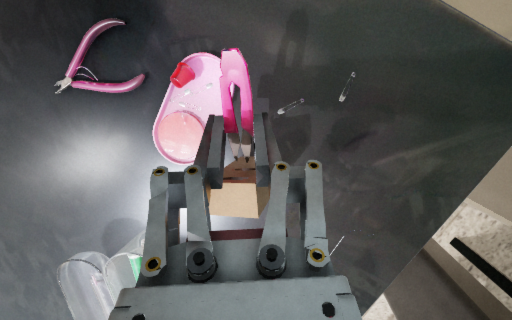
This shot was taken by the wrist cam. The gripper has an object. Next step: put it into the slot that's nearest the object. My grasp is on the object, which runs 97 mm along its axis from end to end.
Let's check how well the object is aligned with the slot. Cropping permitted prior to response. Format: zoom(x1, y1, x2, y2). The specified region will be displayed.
zoom(190, 90, 300, 200)
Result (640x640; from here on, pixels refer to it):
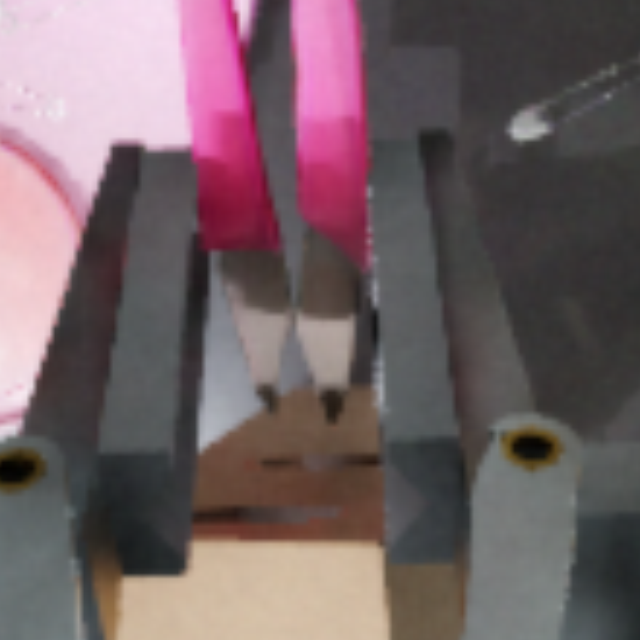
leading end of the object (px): x=304, y=426
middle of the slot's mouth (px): x=321, y=462
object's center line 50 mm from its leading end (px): x=277, y=138
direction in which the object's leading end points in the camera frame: [0.03, 0.77, 0.64]
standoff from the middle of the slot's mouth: 5.5 mm
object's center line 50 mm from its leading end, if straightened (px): x=272, y=97
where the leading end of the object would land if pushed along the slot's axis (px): x=307, y=460

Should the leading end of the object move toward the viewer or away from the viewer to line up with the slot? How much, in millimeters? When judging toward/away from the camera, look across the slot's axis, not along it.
Hard to tell from this view: probably between 12.0 mm toward and 3.0 mm away. A closer look or another angle would help.

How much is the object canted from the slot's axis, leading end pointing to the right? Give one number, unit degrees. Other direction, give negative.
0

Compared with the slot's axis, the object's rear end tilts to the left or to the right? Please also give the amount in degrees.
0°

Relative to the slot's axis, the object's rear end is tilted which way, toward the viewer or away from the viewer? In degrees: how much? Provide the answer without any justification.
toward, 26°

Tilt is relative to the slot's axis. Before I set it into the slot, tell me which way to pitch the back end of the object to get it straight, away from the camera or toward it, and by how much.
Away from the camera by 26°
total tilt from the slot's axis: 26°
